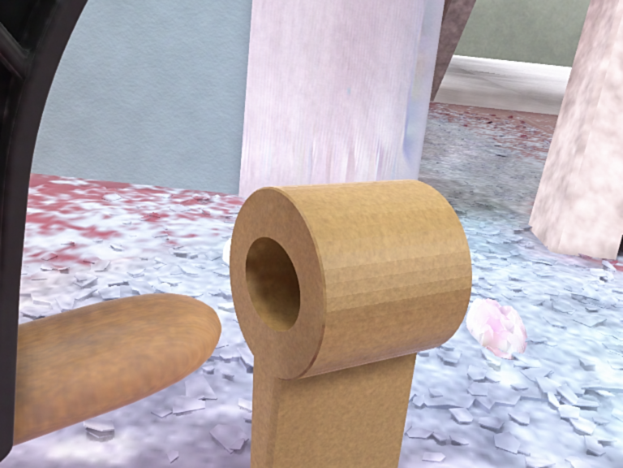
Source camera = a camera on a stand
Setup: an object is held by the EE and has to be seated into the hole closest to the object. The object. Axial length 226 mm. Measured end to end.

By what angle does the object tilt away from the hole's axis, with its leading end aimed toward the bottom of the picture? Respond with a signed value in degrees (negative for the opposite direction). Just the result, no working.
-8.1

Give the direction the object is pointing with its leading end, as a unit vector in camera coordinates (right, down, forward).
[0.84, -0.23, 0.48]

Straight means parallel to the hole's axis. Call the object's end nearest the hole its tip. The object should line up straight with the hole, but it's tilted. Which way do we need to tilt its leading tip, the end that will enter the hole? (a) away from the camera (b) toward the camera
a

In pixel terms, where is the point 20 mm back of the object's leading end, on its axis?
[140, 344]

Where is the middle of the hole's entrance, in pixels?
[271, 283]

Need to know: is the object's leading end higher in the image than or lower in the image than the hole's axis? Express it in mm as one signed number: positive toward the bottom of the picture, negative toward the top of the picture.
7

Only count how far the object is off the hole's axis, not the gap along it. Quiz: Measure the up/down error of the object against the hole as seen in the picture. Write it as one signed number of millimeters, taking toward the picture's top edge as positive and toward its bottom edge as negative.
-7 mm

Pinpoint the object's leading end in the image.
[216, 319]

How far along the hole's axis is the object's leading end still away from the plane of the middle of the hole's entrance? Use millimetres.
20 mm

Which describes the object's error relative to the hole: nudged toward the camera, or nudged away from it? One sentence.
It's nudged toward the camera.

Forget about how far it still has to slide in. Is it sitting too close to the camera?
Yes

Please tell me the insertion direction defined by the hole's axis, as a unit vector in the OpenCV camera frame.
[0.84, -0.08, 0.53]

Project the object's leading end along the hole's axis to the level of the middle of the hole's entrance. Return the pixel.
[286, 308]
